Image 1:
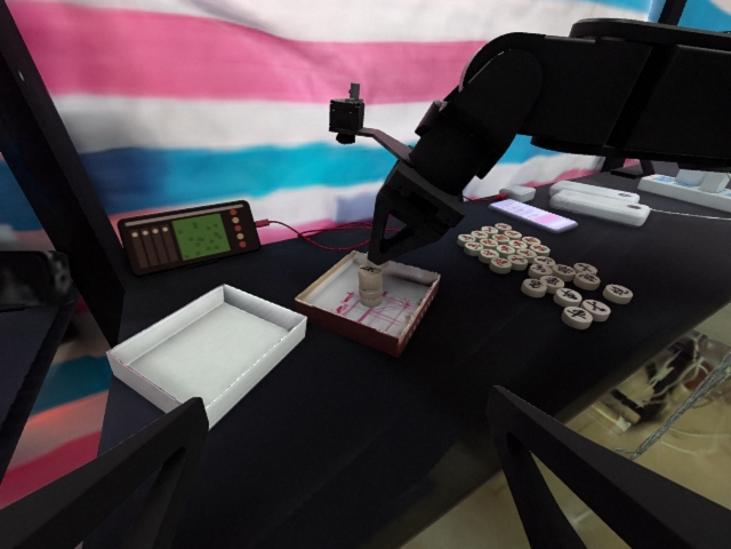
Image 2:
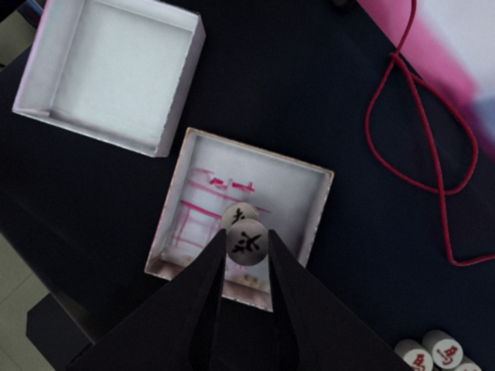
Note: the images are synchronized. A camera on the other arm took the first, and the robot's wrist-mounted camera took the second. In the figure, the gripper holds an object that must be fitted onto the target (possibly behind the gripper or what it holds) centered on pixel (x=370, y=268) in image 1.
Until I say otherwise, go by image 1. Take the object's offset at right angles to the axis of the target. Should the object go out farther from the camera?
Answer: No
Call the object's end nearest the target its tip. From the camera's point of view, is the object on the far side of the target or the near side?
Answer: The far side
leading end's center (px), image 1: (378, 262)
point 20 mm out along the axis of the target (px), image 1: (370, 252)
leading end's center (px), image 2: (247, 238)
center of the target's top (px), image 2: (239, 224)
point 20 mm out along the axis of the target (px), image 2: (237, 231)
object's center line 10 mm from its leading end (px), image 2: (247, 244)
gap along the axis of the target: 6.1 mm
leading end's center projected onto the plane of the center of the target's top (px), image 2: (247, 236)
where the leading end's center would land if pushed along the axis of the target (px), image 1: (378, 267)
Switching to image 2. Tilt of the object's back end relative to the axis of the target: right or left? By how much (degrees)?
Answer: 0°
